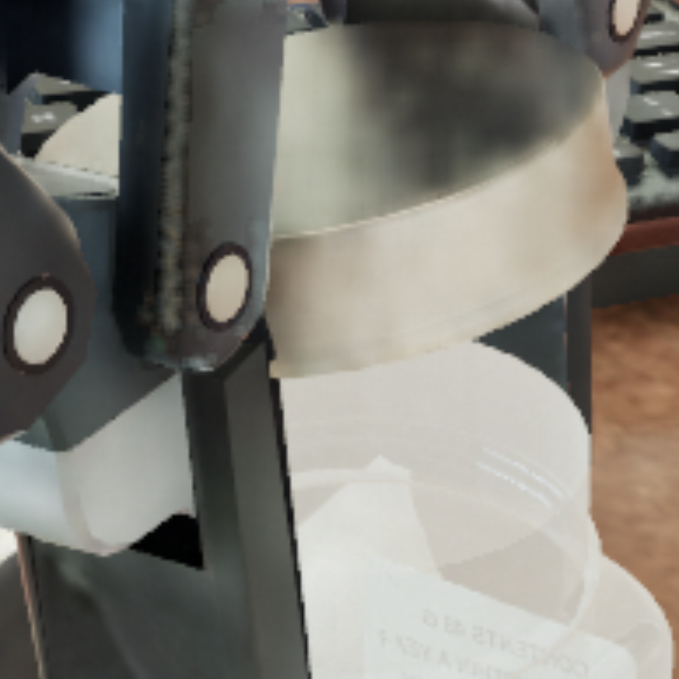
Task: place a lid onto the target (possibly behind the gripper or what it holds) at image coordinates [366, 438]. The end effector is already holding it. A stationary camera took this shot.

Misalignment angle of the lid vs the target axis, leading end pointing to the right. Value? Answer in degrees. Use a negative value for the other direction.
10

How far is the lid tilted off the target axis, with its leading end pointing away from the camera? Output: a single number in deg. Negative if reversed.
-5

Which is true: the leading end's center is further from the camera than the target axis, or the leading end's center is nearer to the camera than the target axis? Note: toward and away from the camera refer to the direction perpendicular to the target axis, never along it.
further

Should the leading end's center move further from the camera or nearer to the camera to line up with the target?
nearer

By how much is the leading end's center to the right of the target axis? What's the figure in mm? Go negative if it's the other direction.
-2.1

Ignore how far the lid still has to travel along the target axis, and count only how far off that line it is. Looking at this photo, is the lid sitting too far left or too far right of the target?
It's sitting too far left.

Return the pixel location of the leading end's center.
(338, 248)

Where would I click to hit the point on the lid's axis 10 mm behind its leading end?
(314, 125)

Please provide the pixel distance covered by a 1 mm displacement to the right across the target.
12.5

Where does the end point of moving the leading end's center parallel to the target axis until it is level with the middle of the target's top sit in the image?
(340, 412)
